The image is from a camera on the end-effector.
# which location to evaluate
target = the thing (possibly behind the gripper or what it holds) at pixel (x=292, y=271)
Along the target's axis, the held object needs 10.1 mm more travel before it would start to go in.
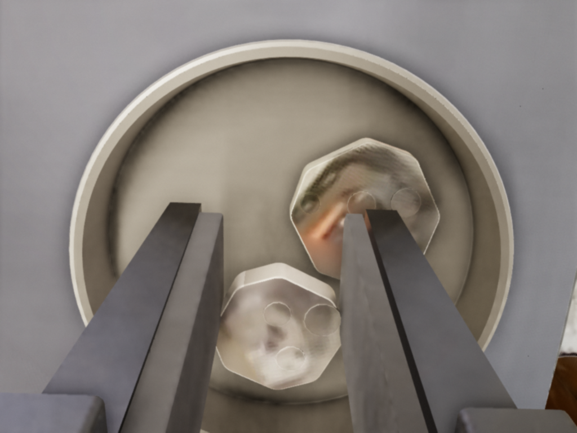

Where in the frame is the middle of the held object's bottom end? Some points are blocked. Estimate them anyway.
(278, 319)
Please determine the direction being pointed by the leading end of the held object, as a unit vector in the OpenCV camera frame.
[0.00, -0.39, 0.92]
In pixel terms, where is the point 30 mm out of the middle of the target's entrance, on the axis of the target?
(298, 378)
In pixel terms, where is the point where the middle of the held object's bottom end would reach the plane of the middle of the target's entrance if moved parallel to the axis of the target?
(278, 289)
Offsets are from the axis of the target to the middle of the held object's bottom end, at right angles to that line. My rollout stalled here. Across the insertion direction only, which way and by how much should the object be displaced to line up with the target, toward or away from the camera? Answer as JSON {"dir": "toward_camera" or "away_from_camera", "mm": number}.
{"dir": "toward_camera", "mm": 3.0}
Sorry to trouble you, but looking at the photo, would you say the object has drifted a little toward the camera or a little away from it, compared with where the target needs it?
away
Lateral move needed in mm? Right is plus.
2.2 mm
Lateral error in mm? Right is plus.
-2.2 mm
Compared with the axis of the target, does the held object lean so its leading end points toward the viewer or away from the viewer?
toward
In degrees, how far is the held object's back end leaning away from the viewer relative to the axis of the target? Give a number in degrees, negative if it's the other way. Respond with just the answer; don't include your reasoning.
+6
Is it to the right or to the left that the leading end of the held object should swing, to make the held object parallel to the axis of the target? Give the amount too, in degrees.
left, 1°
